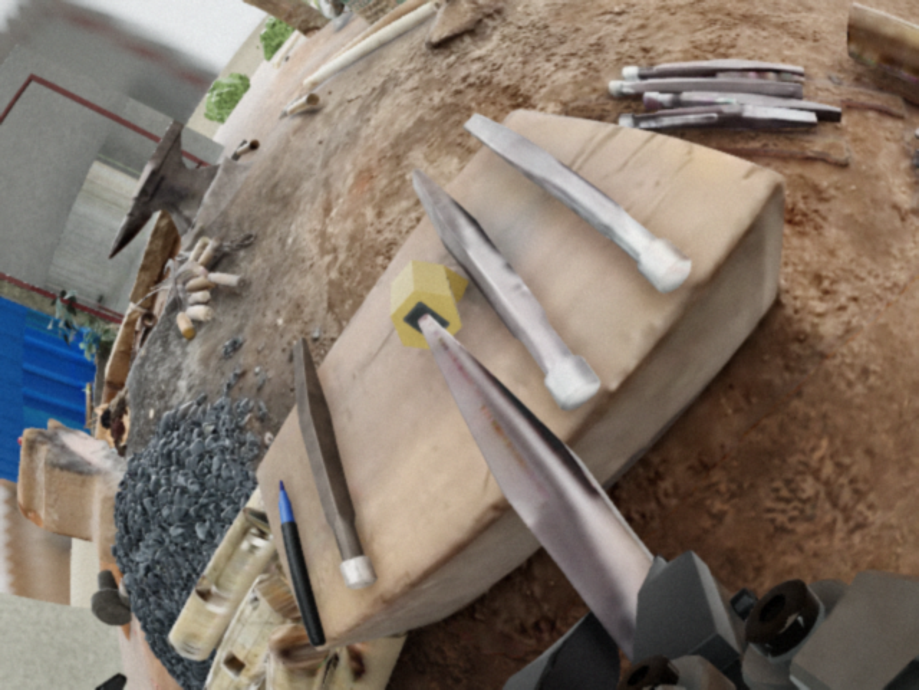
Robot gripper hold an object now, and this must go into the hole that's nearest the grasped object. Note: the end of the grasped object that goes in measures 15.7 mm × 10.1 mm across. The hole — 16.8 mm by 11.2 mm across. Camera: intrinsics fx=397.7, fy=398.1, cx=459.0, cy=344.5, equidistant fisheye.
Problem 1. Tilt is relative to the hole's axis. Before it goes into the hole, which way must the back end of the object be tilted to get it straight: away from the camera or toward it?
The back end must be tilted 3° toward the camera.
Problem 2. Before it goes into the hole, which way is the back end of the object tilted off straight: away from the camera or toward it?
The back end is tilted 3° away from the camera.
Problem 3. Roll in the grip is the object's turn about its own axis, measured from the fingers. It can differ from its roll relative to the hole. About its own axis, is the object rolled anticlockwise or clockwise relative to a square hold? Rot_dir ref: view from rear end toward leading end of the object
Clockwise
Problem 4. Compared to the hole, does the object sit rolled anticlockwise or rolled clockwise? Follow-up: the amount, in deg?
Clockwise, 9°
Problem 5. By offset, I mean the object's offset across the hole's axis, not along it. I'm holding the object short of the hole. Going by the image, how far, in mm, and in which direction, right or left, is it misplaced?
2 mm, right
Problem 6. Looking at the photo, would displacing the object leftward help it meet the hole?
Yes
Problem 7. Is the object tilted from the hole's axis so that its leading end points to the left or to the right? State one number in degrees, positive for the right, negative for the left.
-16
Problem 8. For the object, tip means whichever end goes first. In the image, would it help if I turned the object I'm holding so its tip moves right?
Yes
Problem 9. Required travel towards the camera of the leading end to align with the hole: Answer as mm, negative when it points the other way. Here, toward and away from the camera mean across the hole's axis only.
-8
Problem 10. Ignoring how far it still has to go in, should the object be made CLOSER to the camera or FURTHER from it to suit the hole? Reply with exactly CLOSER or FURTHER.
FURTHER
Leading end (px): [431, 326]
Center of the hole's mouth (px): [426, 321]
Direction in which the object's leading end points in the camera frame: [-0.40, -0.51, 0.76]
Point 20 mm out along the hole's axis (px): [429, 344]
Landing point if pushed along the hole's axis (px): [428, 305]
